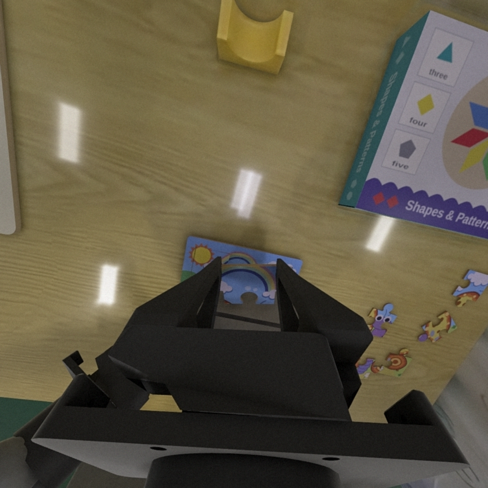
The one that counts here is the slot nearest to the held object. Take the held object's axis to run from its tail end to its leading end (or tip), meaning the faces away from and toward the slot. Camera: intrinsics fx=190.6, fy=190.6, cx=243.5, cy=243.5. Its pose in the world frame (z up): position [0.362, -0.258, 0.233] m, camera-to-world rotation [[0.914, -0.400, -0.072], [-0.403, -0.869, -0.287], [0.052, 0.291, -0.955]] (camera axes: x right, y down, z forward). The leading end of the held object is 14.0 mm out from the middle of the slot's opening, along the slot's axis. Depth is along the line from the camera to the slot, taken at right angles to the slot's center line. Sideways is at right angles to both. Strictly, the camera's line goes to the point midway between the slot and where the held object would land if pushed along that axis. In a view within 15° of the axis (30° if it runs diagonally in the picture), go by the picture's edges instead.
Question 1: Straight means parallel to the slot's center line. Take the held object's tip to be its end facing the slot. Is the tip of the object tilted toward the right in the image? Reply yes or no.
yes
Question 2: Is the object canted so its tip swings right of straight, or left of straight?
Right
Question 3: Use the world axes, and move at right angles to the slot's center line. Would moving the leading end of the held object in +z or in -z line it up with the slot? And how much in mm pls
6 mm +z
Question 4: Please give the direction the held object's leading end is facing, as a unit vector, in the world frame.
[-0.35, -0.89, -0.28]
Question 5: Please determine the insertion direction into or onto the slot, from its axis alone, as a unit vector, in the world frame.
[-0.59, -0.75, -0.29]
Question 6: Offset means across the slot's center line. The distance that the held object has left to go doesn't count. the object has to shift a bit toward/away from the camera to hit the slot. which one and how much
toward, 6 mm
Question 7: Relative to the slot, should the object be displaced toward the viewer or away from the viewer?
Toward the viewer
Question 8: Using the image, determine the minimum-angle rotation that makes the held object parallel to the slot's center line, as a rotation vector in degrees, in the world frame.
[3, 4, -16]
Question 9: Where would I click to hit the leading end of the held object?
(249, 302)
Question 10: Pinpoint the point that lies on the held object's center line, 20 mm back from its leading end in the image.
(249, 286)
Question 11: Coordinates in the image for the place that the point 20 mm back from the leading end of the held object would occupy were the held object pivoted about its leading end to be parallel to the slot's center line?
(255, 287)
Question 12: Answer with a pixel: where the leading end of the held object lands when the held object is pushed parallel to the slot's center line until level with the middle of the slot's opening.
(245, 312)
